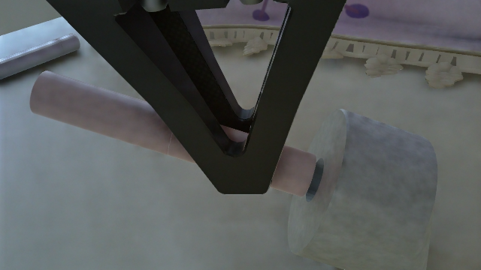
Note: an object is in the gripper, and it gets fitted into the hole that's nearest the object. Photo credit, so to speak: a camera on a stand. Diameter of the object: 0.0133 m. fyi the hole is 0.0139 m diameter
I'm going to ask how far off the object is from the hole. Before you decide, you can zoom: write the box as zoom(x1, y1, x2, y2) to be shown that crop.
zoom(260, 120, 360, 220)
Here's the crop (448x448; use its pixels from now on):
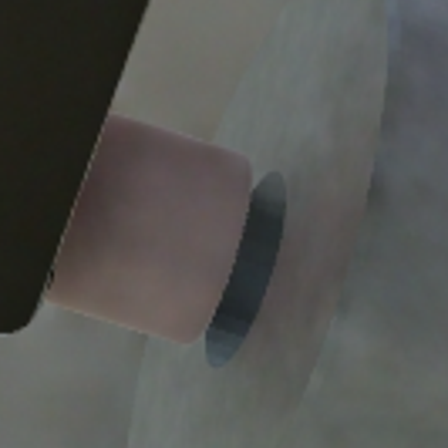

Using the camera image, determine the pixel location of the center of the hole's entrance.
(244, 269)

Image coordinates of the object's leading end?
(222, 251)

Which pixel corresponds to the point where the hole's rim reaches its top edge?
(276, 170)

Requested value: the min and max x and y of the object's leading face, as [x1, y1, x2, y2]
[189, 156, 255, 349]

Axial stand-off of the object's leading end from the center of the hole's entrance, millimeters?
2.5 mm

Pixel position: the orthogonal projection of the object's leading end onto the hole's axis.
(210, 257)

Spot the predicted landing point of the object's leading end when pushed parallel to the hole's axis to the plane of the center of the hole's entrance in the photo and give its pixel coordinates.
(257, 263)

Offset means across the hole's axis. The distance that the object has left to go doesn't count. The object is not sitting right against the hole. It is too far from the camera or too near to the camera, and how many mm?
Too near to the camera, by 2.6 mm.

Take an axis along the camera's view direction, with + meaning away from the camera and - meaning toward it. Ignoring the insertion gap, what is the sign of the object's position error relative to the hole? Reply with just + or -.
-

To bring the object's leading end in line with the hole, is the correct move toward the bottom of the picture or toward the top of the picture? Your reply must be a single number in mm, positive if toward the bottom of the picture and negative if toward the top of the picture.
0.6

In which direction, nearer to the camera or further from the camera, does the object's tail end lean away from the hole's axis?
further

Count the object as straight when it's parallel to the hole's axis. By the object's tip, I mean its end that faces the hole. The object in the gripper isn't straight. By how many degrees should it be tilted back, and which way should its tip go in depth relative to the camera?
5.3°, tip away from the camera

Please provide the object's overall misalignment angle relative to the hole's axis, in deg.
5.4 degrees
